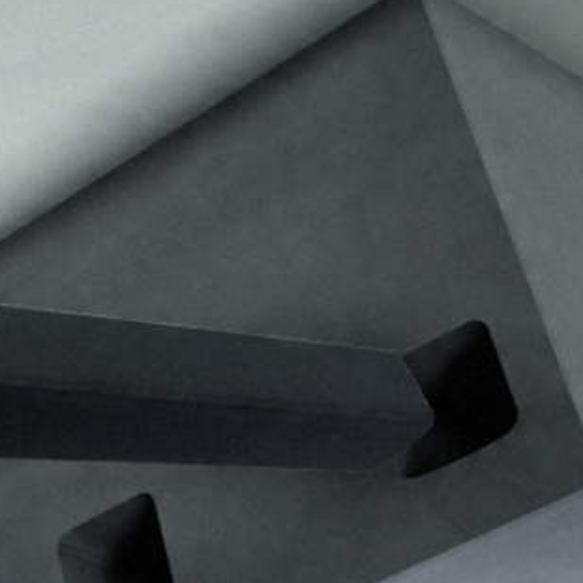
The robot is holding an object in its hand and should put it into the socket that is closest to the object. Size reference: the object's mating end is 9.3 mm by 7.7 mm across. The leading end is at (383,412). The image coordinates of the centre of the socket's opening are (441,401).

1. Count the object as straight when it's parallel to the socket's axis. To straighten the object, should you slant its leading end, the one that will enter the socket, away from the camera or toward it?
toward
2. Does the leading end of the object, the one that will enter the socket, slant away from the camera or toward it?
away
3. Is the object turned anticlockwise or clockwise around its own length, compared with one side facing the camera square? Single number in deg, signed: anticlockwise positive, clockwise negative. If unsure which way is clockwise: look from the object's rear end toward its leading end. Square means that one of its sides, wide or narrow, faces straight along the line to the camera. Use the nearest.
35
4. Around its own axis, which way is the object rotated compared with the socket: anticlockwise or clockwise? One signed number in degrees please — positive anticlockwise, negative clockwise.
7
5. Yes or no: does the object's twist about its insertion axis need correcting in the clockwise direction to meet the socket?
Yes
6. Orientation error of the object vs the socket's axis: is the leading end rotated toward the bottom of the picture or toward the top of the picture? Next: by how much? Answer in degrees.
11° up
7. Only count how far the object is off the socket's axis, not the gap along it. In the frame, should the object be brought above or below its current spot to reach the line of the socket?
Above
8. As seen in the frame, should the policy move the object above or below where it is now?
Above
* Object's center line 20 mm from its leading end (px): (237,401)
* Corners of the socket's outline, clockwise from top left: (365,375), (483,314), (524,428), (400,488)
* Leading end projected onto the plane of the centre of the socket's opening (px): (427,431)
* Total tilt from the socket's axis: 12°
